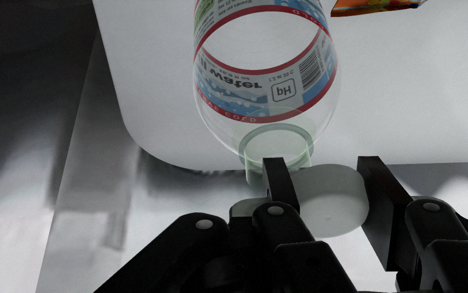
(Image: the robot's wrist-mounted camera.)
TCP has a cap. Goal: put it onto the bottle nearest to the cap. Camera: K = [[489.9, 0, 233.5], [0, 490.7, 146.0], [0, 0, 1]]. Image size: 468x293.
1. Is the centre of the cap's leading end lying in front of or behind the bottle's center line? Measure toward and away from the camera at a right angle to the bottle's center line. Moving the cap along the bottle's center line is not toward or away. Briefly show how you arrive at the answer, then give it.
Leading end at x=322, y=189, bottle at x=276, y=151
Gap along the axis ≈ 22.4 mm
Pushed straight on, it lands at x=312, y=140
Its miss has a component of 5.8 px toward the viewer
Scale that way ≈ 1.75 px/mm
Offset = 5.8 / 1.75 = 3.3 mm
Final answer: In front

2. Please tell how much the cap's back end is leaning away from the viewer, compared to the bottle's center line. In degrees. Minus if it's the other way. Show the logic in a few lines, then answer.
If it were straight, the cap would be seen about 55° from end-on
It's seen about 55° from end-on
Its back end leans 55 - 55 = 0°
Final answer: 0

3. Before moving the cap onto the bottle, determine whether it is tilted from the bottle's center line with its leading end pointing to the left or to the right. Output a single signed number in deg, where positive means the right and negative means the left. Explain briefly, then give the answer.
Leading end at x=322, y=189
10 mm back along its center line: x=327, y=215
If it were straight, that would be at x=327, y=215
The difference has a component of 0.3 px to the left
At about 3.15 px/mm, that's 0.3 / 3.15 = 0.1 mm
Its back end leans asin(0.1 / 10) = 1° that way, so its leading end points to the right
Final answer: +1

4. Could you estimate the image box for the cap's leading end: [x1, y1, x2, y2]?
[281, 163, 364, 212]

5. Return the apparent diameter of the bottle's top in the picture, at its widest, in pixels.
76 px

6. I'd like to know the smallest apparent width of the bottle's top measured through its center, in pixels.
49 px

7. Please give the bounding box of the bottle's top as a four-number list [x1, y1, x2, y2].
[238, 126, 314, 174]

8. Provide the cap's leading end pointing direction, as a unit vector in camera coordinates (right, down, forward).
[-0.03, -0.75, 0.66]
